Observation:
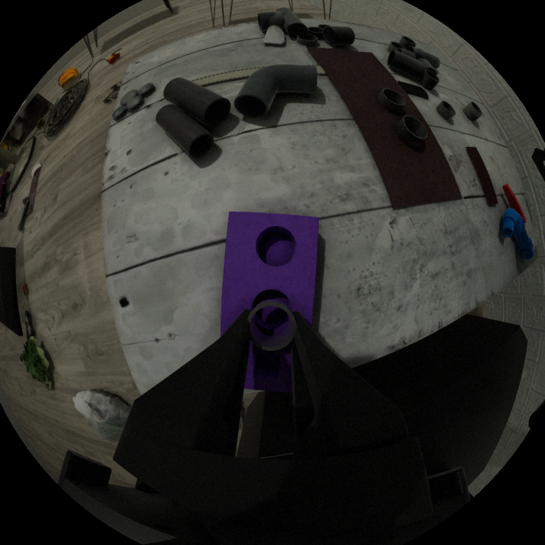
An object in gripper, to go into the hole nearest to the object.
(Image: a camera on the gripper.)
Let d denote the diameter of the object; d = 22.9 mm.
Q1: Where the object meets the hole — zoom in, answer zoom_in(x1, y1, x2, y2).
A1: zoom_in(220, 250, 320, 350)
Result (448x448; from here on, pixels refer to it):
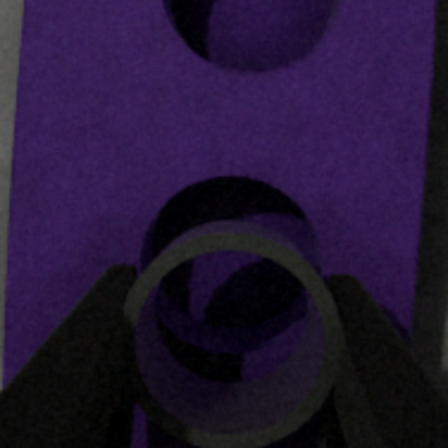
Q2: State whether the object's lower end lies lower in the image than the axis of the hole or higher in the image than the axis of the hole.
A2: lower
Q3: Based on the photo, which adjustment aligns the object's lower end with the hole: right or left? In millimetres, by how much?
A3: left, 0.1 mm
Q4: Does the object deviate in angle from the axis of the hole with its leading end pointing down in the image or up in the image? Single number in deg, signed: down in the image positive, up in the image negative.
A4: 3.9
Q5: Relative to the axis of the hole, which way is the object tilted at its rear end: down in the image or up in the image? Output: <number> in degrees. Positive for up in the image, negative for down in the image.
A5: 3.9
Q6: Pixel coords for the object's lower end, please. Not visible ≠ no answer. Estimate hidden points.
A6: (231, 309)
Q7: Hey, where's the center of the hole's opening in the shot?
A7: (230, 266)
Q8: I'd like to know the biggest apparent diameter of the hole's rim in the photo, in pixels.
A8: 182 px
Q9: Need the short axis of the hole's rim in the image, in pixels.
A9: 177 px
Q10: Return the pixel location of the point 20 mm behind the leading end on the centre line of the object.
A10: (229, 337)
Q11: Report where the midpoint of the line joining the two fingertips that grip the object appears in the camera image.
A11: (231, 308)
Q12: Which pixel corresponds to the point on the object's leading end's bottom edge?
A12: (231, 396)
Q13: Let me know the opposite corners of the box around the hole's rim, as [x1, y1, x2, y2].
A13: [140, 175, 321, 353]
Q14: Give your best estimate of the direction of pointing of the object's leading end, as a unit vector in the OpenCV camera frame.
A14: [0.00, 0.08, 1.00]
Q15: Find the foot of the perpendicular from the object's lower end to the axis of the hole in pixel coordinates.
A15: (230, 270)
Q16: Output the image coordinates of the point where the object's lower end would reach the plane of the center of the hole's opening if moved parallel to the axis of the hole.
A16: (231, 304)
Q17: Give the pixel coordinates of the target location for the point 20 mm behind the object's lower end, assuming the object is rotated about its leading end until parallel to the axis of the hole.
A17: (226, 349)
